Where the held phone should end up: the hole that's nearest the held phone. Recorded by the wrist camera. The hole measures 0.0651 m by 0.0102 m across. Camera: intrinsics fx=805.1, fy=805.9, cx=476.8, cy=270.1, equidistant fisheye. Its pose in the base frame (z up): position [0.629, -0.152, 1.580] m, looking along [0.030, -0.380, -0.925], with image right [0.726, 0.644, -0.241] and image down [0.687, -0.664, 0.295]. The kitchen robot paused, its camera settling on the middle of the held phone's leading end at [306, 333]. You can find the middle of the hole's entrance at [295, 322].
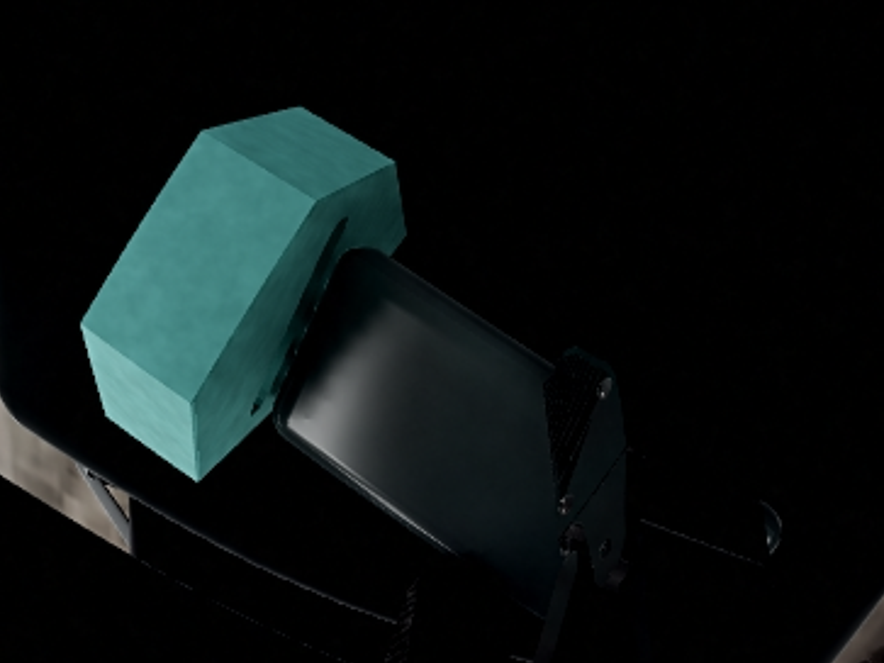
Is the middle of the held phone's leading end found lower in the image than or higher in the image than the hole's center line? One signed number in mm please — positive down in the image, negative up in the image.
+1.0

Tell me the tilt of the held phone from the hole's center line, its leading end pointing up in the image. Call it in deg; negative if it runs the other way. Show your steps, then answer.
Leading end at [306, 333]
50 mm back along its center line: [458, 441]
If it were straight, that would be at [465, 432]
The difference has a component of 10.8 px down in the image
At about 3.84 px/mm, that's 10.8 / 3.84 = 2.8 mm
Its rear end leans asin(2.8 / 50) = 3° that way, so its leading end points up in the image
So: +3

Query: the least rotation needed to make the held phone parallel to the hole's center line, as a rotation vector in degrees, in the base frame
[-2, 7, -1]

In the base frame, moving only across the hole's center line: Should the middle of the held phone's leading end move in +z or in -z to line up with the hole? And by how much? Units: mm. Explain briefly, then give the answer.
Move down in the image ≈ -1.0 mm, along [0.20, -0.82, 0.53]
Move away from the camera ≈ -7.5 mm, along [0.12, -0.52, -0.84]
z: -1.0 × 0.53 + -7.5 × -0.84 = 5.8 mm
So: +z, 5.8 mm

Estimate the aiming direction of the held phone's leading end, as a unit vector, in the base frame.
[-0.96, -0.25, -0.13]

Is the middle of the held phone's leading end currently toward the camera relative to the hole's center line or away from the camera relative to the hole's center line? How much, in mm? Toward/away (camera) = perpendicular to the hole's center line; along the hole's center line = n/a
Unclear from this view: somewhere between 3.0 mm away and 16.0 mm away. A closer look or another angle would help.

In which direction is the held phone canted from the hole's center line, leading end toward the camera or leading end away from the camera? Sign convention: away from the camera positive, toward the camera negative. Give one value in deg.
+7
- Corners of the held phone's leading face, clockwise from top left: [339, 248], [351, 243], [278, 407], [265, 415]
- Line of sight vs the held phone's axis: 72°
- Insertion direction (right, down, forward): [-0.86, -0.51, 0.06]
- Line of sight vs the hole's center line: 78°
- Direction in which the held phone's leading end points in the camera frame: [-0.82, -0.53, 0.19]
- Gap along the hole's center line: 2.5 mm
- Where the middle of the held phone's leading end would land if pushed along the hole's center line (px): [298, 329]
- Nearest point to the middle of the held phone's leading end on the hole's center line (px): [303, 327]
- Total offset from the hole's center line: 7.5 mm
